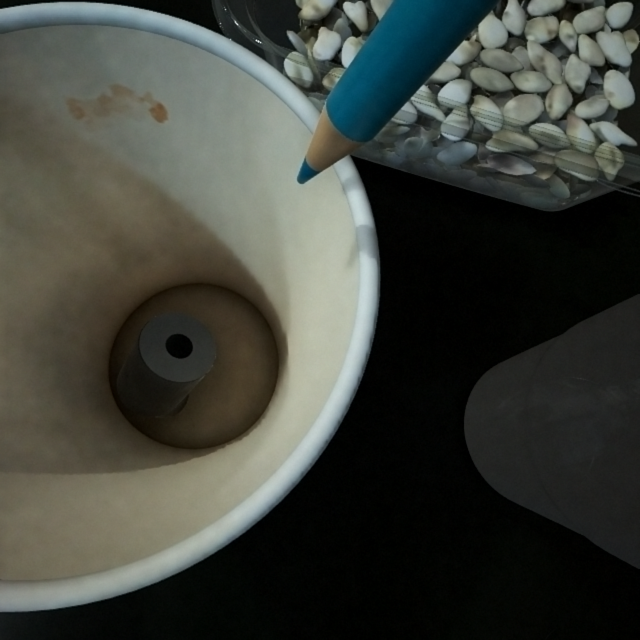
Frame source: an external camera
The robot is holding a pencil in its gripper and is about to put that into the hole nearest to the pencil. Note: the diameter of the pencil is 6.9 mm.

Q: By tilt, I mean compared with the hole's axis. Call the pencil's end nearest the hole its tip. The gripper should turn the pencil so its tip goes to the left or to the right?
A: So the tip goes to the left.
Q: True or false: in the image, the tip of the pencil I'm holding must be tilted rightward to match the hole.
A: False
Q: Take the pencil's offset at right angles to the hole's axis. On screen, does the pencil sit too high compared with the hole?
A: No
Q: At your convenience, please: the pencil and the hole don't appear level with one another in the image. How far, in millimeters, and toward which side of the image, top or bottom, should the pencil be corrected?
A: Toward the top, 9 mm
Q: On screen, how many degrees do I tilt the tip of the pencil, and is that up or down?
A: 13.3°, down
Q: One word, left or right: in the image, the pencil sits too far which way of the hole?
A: left
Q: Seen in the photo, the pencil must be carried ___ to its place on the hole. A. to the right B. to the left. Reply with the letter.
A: A
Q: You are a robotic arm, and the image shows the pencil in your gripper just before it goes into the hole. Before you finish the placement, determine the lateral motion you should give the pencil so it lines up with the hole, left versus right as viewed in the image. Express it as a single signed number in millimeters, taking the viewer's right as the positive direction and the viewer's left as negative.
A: +3 mm
